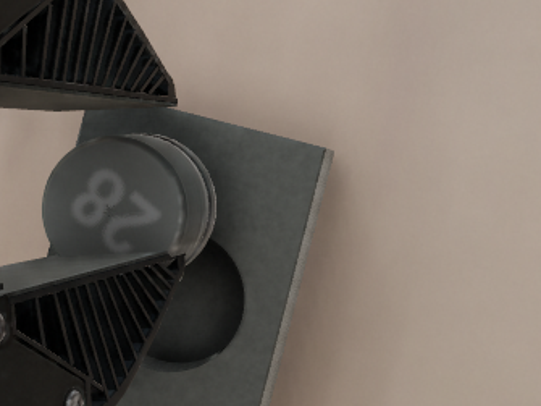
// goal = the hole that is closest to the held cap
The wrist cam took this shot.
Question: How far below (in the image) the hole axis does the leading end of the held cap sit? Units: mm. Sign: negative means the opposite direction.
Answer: -21.4
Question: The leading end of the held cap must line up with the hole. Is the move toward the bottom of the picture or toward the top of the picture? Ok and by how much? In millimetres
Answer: down, 21.4 mm
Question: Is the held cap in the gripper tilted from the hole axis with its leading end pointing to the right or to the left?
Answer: right
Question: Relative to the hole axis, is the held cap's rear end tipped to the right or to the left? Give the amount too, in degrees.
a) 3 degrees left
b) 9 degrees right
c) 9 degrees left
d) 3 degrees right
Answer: c
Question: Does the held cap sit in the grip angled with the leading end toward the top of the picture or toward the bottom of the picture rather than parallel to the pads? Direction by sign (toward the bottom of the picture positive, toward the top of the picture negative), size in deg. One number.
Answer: 0
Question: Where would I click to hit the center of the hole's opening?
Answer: (171, 299)
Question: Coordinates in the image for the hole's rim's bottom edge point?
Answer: (171, 372)
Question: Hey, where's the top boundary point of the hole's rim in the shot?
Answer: (170, 227)
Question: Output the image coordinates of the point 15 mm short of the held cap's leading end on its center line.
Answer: (116, 210)
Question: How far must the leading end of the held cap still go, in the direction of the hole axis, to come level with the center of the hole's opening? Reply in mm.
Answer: Can't tell exactly when looking along the axis: about 0 to 13 mm. A side view would help.
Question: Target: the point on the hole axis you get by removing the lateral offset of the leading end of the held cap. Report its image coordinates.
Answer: (161, 305)
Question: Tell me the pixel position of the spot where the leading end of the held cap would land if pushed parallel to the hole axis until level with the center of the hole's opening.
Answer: (157, 204)
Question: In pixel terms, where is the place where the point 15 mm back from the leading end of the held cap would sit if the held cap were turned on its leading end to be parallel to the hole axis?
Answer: (127, 208)
